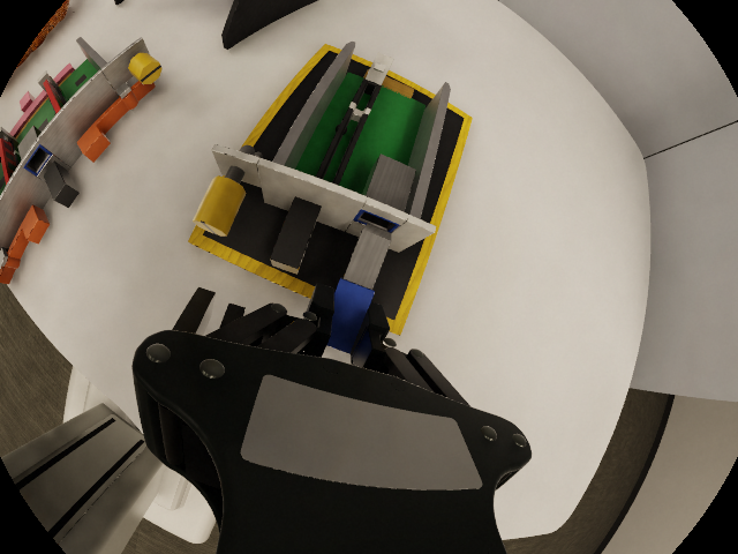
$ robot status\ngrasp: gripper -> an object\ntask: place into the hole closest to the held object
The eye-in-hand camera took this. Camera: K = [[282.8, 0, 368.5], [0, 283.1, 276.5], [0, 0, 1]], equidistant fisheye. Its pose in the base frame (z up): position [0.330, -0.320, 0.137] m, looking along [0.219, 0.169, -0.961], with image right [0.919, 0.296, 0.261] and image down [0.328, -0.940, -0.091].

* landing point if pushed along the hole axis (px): (380, 221)
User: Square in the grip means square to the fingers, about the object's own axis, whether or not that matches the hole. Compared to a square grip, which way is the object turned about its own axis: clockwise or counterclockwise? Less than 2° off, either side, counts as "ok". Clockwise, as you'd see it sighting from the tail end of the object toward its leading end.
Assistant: counterclockwise
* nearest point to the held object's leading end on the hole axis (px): (373, 230)
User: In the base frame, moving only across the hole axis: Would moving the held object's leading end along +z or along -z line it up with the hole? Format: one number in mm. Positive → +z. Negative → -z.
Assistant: -3
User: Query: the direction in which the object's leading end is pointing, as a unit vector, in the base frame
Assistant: [0.02, 0.98, 0.19]
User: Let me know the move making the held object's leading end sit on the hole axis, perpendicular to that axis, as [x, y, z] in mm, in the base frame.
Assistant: [-1.2, -0.1, -3.1]
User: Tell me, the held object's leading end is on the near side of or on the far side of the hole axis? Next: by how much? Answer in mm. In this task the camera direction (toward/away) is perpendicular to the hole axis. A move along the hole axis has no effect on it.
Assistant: near side, 3 mm
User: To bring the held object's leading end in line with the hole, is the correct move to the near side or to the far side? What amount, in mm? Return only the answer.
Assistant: far side, 3 mm
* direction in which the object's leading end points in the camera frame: [0.36, -0.93, -0.01]
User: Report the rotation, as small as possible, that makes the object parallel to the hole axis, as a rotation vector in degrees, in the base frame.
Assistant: [-13, 0, 1]
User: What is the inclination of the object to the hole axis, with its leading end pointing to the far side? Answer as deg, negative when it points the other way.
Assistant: -12
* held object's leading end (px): (378, 229)
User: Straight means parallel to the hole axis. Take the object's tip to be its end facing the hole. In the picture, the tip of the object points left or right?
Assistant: right
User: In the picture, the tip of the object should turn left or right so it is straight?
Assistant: left
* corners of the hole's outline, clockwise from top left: (363, 212), (395, 224), (386, 232), (357, 220)
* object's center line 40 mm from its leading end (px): (341, 323)
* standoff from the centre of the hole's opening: 4 mm
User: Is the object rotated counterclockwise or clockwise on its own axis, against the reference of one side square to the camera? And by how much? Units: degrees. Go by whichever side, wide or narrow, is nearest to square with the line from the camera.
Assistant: clockwise, 3°
